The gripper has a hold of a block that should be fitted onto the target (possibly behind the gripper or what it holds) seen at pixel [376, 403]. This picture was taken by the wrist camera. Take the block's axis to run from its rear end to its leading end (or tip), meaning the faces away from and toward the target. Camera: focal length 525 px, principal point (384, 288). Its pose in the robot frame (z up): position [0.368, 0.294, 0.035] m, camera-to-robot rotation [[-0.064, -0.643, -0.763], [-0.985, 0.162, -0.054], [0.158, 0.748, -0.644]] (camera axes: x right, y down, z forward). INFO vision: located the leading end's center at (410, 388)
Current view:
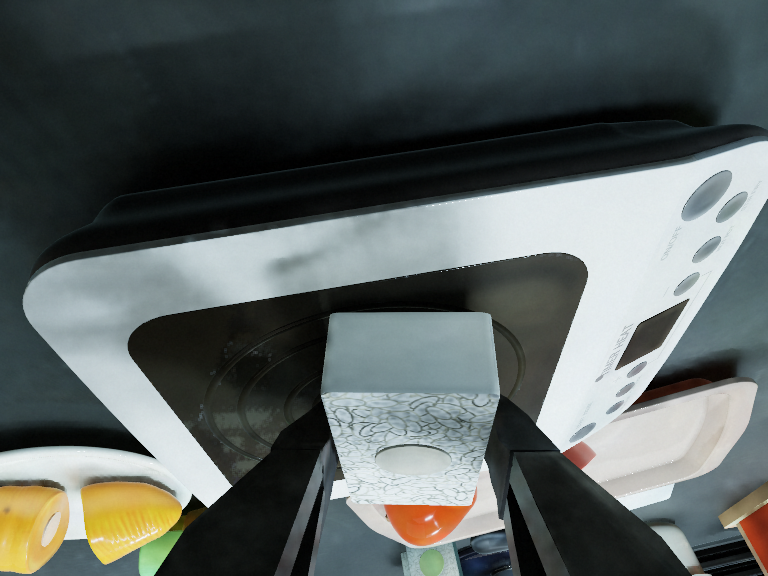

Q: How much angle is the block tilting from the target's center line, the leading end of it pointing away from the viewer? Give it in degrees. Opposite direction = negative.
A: -0.3

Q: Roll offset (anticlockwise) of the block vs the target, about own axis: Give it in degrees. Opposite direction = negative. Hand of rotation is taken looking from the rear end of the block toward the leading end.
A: -1.0

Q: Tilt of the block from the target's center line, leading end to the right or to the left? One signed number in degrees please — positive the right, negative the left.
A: 11.1

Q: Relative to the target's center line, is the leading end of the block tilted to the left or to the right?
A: Right

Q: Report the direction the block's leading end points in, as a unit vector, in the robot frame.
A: [0.01, -0.19, -0.98]

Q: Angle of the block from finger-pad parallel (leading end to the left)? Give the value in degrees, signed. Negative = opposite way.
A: 0.5

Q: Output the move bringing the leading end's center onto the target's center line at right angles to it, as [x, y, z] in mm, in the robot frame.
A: [-16.5, 10.0, 0.0]

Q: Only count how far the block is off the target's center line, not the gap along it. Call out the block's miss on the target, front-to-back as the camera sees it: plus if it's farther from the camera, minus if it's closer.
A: -16.0 mm

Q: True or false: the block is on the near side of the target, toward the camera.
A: True

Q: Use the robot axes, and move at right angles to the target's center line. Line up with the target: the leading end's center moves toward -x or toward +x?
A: -x

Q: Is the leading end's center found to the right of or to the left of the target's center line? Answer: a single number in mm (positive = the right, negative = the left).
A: 10.6

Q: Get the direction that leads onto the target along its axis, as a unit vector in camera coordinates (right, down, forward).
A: [-0.16, -0.75, 0.64]

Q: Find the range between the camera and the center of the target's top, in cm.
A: 16.5 cm

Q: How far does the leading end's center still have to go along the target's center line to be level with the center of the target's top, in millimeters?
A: 5.9 mm

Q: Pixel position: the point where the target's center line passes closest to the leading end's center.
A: (379, 421)

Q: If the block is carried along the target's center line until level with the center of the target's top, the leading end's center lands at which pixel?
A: (406, 370)
